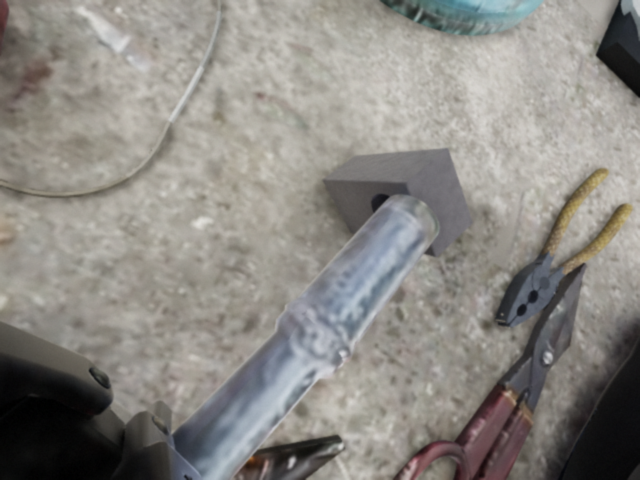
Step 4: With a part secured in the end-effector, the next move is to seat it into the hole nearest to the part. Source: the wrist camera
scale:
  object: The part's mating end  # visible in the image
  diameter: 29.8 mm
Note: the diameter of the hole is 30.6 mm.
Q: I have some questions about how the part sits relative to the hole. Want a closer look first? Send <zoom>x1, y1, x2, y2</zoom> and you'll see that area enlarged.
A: <zoom>220, 100, 560, 440</zoom>
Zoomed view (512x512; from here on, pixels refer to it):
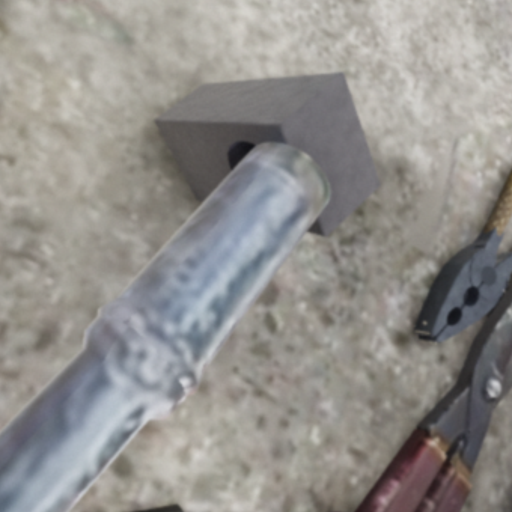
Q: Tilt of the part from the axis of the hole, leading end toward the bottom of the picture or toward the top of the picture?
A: up
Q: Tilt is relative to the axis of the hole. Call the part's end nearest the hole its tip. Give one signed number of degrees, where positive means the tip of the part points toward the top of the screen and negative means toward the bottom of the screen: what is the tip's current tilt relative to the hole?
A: 8
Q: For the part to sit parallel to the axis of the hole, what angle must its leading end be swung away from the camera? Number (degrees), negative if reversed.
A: -9
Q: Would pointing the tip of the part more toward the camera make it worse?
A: No
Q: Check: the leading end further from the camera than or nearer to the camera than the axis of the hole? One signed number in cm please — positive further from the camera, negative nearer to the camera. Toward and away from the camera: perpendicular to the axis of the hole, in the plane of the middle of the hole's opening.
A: -1.87
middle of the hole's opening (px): (258, 176)
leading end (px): (286, 179)
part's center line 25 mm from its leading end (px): (244, 230)
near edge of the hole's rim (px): (275, 160)
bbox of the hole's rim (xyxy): [227, 140, 292, 209]
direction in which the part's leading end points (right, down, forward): [0.62, -0.65, 0.44]
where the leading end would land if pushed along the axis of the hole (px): (293, 172)
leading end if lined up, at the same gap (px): (251, 182)
